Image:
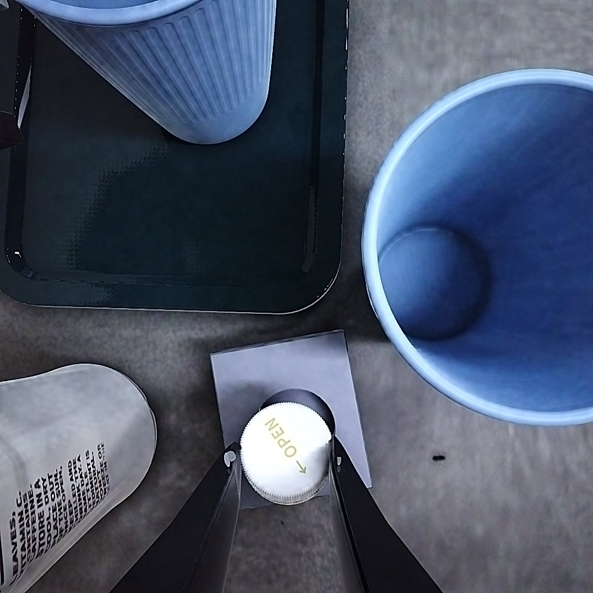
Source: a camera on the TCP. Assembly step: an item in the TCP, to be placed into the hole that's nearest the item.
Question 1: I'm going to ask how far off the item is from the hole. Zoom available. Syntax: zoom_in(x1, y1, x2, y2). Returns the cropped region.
zoom_in(230, 370, 400, 540)
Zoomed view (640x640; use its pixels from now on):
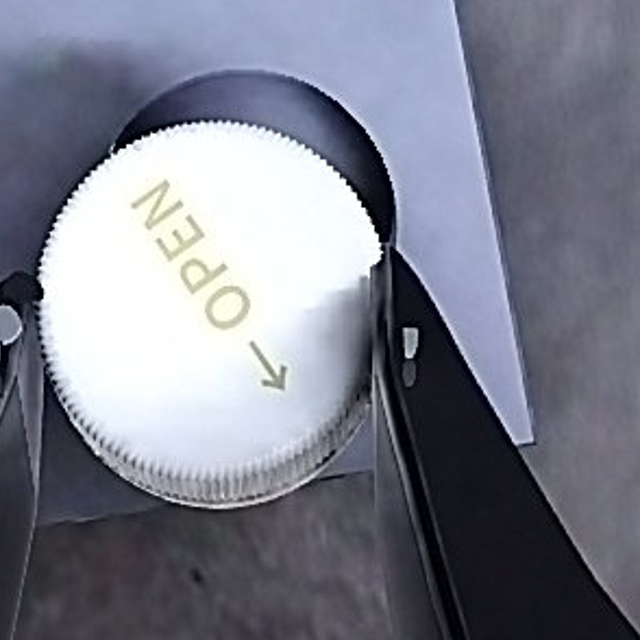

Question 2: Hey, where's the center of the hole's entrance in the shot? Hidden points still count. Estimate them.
[244, 224]

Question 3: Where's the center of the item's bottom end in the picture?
[221, 330]

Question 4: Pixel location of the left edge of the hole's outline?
[91, 222]

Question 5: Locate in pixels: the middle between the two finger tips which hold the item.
[216, 314]

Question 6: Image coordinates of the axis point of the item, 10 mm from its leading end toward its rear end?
[213, 304]

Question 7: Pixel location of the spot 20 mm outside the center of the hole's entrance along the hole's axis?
[236, 273]

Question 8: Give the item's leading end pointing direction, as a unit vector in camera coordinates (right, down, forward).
[0.05, 0.51, 0.86]

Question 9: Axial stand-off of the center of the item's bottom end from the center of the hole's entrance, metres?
Can't tell exactly from nearly end-on: roughly 0.0120 to 0.0320 m. A look from the side would help.

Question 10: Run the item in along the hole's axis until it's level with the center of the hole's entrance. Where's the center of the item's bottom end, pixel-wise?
[231, 270]

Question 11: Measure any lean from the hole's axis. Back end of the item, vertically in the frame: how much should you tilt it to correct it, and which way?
28°, down

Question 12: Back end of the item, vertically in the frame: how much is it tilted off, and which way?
28°, up

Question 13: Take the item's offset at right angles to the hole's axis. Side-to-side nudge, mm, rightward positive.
1.3 mm

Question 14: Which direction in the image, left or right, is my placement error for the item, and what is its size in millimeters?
Left, 1.3 mm

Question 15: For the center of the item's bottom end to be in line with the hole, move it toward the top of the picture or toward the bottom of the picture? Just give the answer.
up

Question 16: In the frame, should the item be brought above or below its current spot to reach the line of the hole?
Above
